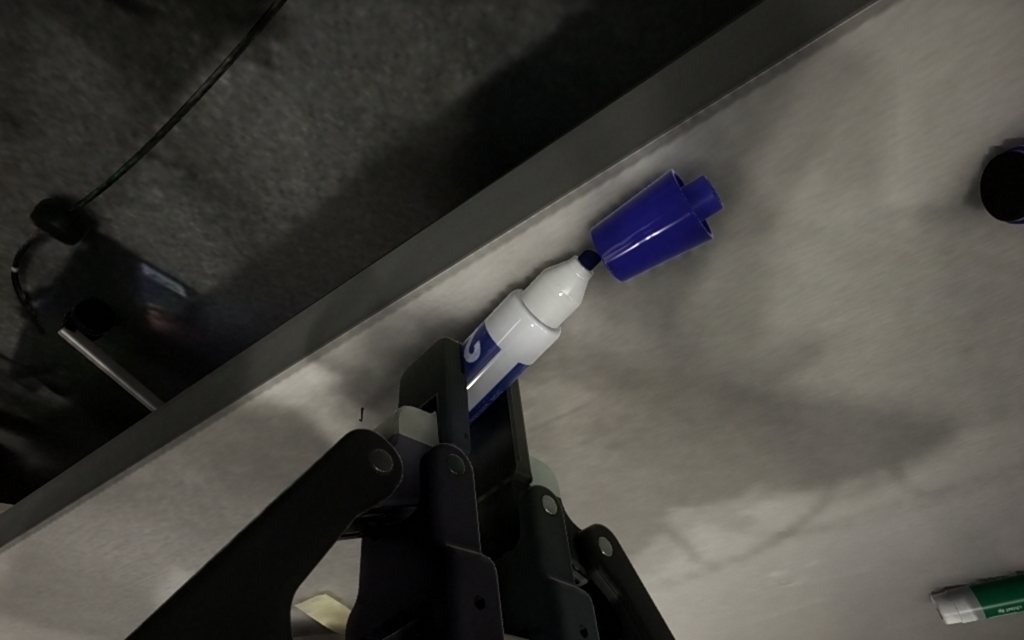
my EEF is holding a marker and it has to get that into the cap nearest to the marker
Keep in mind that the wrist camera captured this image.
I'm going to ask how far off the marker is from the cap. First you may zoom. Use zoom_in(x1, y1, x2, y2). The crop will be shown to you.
zoom_in(460, 180, 630, 350)
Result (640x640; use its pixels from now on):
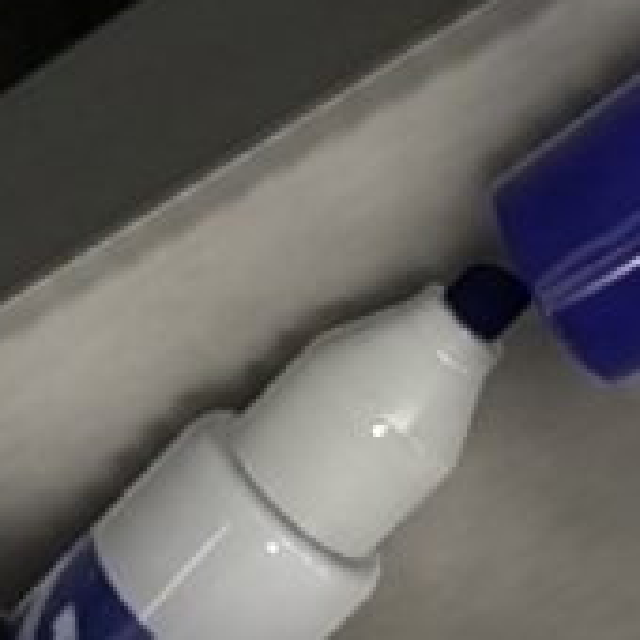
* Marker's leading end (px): (518, 273)
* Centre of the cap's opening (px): (557, 282)
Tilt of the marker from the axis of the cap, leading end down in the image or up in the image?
Up
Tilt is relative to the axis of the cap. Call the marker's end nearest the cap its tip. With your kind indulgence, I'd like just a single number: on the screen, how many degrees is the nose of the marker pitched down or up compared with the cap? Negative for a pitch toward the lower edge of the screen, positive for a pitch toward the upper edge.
+14°
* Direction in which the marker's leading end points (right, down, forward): [0.66, -0.68, -0.33]
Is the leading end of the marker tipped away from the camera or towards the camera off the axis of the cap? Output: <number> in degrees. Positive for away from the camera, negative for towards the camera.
+5
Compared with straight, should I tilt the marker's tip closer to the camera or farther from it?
Closer to the camera.
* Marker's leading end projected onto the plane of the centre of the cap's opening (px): (550, 254)
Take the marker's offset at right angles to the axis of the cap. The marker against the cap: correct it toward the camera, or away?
toward the camera
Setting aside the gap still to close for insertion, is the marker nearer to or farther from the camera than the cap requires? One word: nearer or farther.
farther
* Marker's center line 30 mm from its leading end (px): (221, 576)
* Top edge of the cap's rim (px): (504, 193)
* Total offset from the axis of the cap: 2.9 mm
